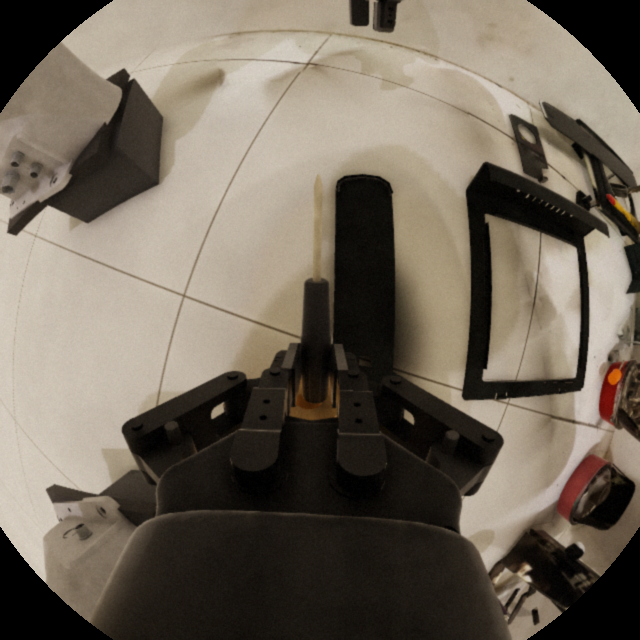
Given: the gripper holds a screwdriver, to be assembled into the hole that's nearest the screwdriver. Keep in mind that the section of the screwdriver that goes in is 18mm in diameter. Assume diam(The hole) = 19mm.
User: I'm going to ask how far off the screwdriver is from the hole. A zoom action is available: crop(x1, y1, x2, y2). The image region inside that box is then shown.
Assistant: crop(250, 320, 380, 450)
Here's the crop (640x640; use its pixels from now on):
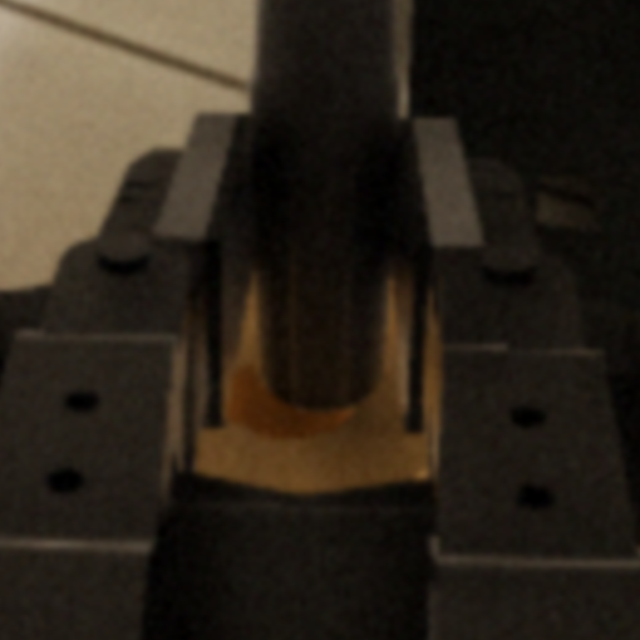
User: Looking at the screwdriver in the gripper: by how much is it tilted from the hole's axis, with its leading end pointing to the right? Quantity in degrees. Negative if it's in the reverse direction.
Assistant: 1
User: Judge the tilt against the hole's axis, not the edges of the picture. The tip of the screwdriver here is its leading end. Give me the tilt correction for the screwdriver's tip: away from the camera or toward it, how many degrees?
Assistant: Toward the camera, 7°
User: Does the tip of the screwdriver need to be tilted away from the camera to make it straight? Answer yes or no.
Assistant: no
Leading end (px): [321, 379]
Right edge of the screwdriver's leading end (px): [380, 379]
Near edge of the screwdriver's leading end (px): [321, 421]
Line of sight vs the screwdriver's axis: 46°
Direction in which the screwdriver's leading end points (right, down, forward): [-0.02, 0.89, 0.46]
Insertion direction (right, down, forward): [-0.04, 0.94, 0.34]
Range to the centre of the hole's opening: 18.2 cm
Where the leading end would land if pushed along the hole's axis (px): [321, 395]
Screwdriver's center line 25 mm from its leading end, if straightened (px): [327, 223]
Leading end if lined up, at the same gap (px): [288, 380]
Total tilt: 8°
